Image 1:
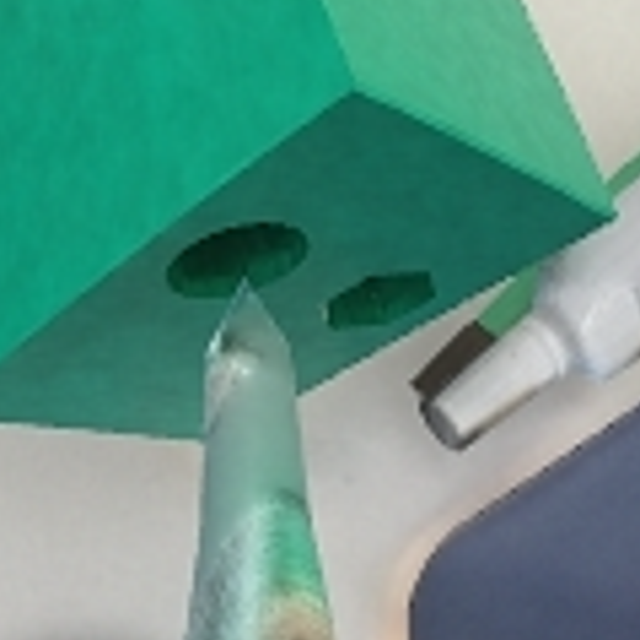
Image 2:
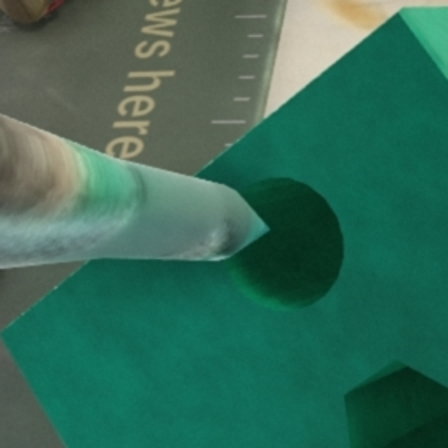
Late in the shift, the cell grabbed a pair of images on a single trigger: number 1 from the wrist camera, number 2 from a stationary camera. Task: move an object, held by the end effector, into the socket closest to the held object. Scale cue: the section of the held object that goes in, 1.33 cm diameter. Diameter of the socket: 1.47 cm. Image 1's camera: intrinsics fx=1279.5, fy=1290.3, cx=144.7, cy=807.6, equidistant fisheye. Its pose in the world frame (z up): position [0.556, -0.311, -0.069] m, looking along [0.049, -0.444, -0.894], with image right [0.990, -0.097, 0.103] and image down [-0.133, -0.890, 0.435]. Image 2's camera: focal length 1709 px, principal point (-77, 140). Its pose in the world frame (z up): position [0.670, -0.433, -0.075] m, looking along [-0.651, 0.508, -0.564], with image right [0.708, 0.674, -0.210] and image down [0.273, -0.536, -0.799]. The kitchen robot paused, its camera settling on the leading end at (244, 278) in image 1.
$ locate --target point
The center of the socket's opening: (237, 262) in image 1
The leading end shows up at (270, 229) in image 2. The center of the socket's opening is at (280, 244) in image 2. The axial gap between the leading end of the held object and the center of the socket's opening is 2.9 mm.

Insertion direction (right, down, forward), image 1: [-0.23, -0.97, 0.08]
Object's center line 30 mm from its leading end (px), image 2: (80, 204)
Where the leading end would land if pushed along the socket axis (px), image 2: (282, 226)

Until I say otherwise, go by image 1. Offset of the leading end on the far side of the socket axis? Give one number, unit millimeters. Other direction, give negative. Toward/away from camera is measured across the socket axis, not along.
-1.9

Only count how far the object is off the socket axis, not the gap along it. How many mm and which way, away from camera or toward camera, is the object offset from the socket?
1.9 mm toward the camera.
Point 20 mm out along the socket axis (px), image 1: (291, 442)
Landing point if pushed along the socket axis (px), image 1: (237, 253)
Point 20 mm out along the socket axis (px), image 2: (192, 266)

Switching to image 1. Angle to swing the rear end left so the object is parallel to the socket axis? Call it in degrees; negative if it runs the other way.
-11.2

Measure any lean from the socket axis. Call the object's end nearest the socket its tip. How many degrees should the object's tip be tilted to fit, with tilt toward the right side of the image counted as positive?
-11.2°

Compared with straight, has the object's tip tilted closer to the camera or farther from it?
Farther from the camera.

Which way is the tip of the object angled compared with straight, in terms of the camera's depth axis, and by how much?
Away from the camera, 10.3°
